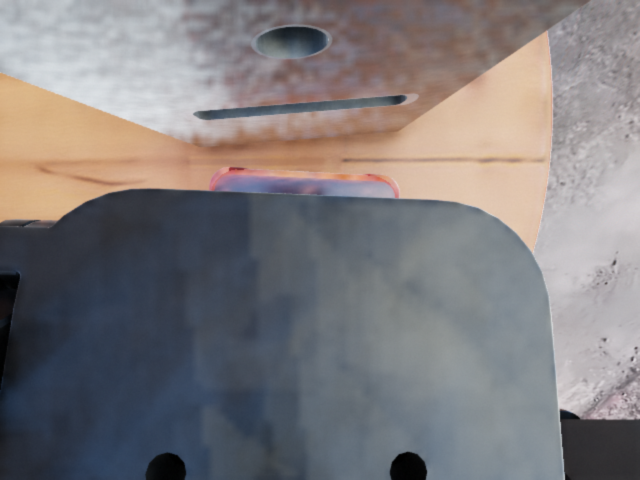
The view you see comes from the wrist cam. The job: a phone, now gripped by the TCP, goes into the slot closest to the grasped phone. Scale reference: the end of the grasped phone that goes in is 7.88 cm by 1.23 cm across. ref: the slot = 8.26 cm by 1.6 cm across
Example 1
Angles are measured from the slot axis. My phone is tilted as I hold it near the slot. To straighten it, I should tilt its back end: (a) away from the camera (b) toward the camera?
a

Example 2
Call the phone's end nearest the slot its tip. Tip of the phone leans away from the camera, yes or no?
Yes

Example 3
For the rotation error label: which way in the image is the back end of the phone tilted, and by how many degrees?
Left, 7°

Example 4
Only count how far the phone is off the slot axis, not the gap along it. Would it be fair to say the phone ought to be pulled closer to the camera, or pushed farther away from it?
pulled

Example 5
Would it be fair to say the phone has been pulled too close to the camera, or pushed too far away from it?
pushed

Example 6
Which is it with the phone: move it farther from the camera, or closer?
Move it closer to the camera, 5 mm.
